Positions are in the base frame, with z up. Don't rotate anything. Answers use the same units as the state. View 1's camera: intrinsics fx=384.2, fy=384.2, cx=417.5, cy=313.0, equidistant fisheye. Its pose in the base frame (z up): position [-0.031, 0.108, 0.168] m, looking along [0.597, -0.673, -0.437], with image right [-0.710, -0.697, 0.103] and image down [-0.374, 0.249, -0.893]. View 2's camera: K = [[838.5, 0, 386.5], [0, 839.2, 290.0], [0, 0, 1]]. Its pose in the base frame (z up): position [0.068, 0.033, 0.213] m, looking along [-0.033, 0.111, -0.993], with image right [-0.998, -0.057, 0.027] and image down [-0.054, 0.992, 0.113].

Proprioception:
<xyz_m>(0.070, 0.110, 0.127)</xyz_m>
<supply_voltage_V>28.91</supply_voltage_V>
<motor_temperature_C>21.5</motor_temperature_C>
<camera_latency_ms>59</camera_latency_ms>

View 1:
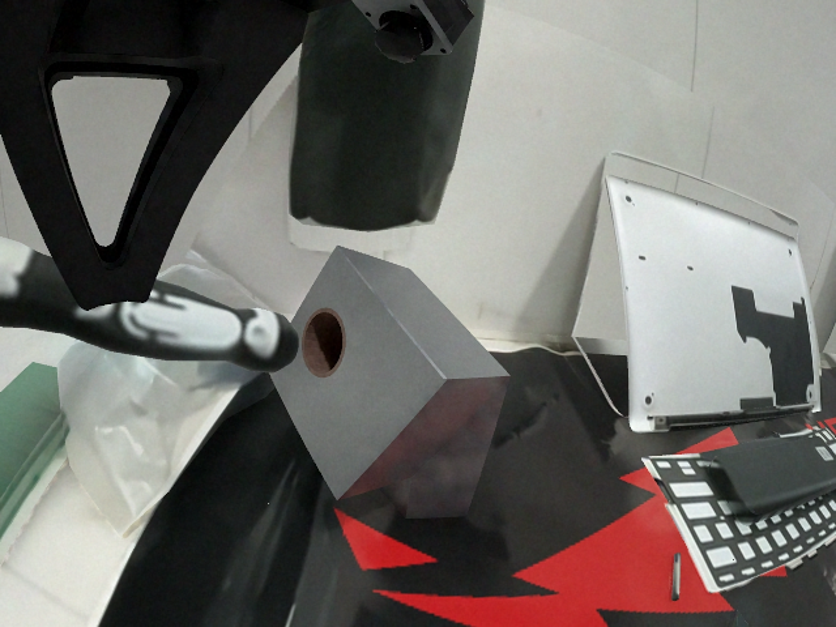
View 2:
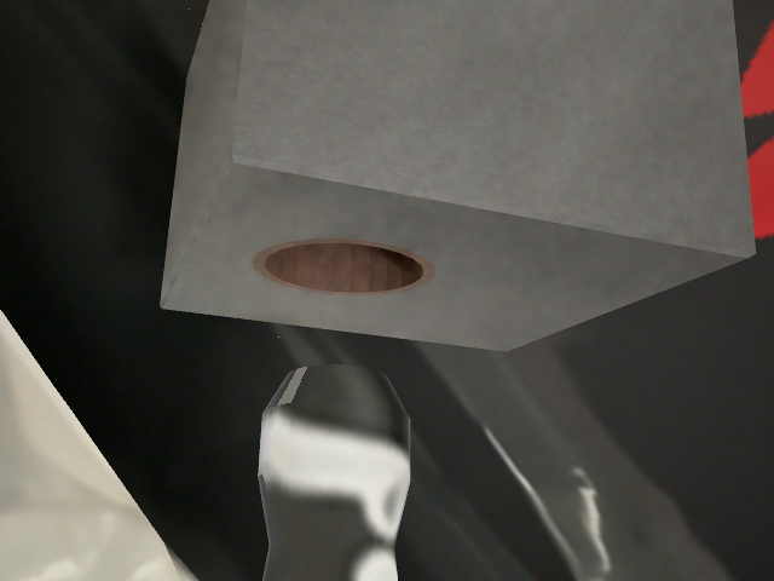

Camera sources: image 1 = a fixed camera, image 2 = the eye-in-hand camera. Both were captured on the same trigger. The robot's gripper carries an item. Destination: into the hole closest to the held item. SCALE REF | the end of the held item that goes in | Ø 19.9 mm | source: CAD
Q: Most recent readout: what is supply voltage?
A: 28.91 V
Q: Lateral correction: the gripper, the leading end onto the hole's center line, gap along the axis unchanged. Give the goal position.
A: (0.070, 0.109, 0.129)
